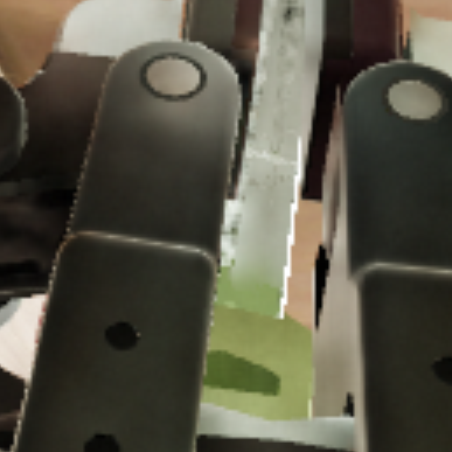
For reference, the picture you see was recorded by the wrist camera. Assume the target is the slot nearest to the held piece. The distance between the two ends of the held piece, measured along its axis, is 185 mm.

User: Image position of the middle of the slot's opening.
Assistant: [218, 369]
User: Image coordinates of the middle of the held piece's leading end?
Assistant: [227, 305]
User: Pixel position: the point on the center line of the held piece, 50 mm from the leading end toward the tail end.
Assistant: [251, 151]
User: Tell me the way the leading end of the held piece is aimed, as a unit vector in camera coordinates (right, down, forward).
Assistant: [-0.01, 0.60, 0.80]
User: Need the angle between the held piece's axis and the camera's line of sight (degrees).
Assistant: 25°
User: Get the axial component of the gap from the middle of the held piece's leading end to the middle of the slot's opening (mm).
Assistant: 22.5 mm
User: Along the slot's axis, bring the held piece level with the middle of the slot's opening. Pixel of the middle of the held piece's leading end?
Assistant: [218, 368]
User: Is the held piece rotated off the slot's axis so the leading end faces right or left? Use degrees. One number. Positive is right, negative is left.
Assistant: -1
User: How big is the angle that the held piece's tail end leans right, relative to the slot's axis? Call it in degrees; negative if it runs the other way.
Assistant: 1
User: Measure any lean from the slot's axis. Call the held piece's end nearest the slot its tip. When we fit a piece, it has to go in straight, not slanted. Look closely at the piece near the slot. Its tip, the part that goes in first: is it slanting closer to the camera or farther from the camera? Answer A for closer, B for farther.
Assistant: B
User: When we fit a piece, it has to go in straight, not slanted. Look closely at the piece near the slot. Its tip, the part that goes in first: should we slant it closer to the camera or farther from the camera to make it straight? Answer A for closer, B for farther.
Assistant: A
